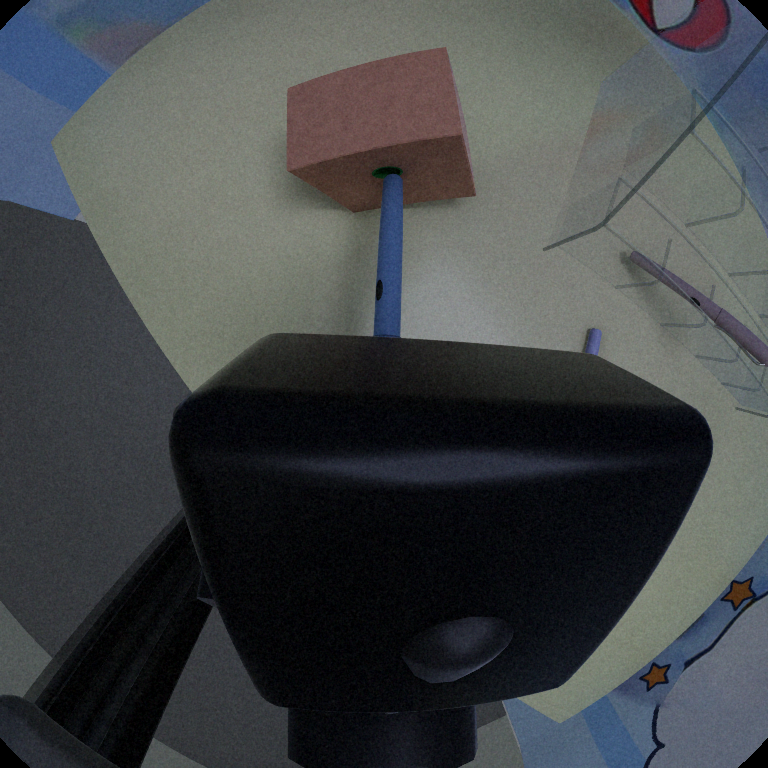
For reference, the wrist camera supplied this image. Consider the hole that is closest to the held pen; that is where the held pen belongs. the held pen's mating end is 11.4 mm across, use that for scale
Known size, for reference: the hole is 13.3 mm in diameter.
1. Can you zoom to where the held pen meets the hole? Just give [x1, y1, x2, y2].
[350, 160, 450, 260]
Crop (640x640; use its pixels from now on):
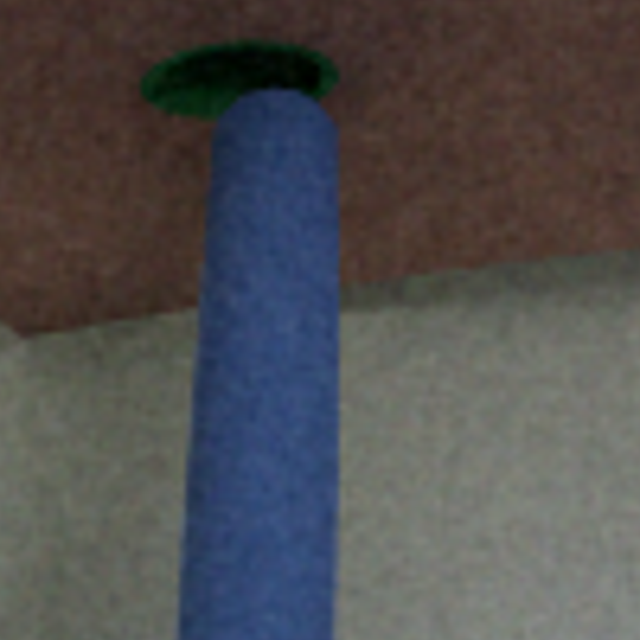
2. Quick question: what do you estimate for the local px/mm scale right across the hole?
12.6
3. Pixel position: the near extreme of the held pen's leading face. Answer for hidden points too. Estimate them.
(275, 81)
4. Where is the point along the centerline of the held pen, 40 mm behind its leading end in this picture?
(259, 548)
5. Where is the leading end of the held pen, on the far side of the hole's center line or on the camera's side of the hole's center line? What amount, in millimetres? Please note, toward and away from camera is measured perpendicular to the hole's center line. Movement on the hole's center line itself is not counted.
far side, 1.9 mm
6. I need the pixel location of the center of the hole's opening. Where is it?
(239, 81)
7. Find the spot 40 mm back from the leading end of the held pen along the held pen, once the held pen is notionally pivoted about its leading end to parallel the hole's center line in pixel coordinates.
(314, 580)
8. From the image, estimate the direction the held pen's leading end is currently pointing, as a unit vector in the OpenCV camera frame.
[0.04, -1.00, 0.04]
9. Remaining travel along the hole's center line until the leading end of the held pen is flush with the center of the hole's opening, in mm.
2.4 mm
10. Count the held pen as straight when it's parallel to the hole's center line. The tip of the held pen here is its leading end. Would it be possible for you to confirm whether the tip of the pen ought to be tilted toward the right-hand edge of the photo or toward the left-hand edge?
It ought to be tilted toward the left-hand edge.
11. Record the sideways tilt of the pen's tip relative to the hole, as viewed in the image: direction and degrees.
Right, 6°
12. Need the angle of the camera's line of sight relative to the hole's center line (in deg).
66°
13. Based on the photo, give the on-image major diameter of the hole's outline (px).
168 px
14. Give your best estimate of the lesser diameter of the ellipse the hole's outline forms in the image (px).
65 px
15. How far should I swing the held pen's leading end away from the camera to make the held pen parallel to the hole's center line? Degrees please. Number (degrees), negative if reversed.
-12
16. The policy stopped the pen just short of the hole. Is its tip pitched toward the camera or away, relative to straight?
Its tip is pitched away from the camera.
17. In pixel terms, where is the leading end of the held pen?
(276, 114)
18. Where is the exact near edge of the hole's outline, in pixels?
(235, 48)
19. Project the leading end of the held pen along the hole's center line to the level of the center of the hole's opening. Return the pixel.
(274, 88)
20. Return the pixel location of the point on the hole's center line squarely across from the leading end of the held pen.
(241, 107)
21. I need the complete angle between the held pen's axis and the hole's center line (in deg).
13°
